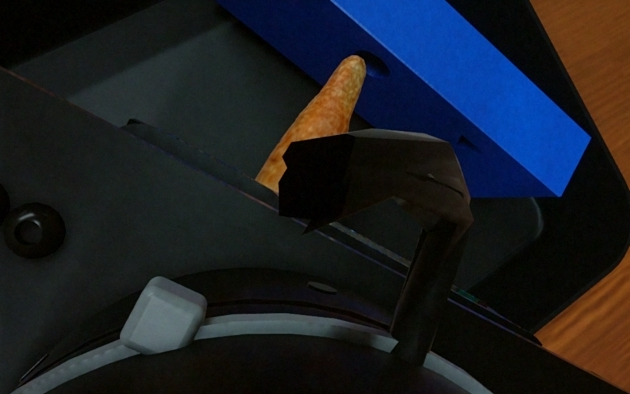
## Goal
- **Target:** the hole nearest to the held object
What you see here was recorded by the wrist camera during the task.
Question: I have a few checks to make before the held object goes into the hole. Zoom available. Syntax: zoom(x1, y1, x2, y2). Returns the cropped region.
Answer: zoom(230, 0, 430, 200)
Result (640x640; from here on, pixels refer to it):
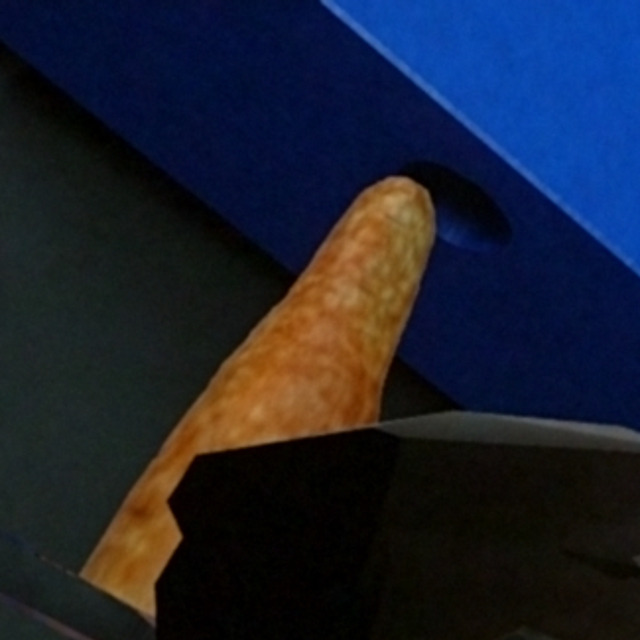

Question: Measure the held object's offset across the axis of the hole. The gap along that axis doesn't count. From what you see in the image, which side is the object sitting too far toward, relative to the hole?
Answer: The left

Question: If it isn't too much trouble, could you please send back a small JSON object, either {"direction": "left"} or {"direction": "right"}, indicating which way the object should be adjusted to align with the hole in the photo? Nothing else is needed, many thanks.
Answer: {"direction": "right"}

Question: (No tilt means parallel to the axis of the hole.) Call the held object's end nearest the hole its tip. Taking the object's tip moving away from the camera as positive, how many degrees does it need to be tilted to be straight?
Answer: 5.7°

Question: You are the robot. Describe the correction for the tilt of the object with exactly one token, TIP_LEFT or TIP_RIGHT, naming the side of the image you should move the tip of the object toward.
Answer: TIP_RIGHT

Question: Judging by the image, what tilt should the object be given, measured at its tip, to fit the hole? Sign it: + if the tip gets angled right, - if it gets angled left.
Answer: 5.4°

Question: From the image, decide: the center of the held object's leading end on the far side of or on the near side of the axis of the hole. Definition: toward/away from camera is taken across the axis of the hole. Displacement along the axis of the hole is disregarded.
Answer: near side

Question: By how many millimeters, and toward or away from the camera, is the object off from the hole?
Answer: 7 mm toward the camera.
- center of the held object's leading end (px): [415, 180]
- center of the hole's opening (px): [452, 208]
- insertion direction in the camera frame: [0.52, -0.83, 0.19]
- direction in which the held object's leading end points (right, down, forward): [0.46, -0.89, 0.09]
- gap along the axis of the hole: 3 mm
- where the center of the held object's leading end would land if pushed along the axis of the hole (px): [431, 155]
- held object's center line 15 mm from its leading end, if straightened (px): [335, 303]
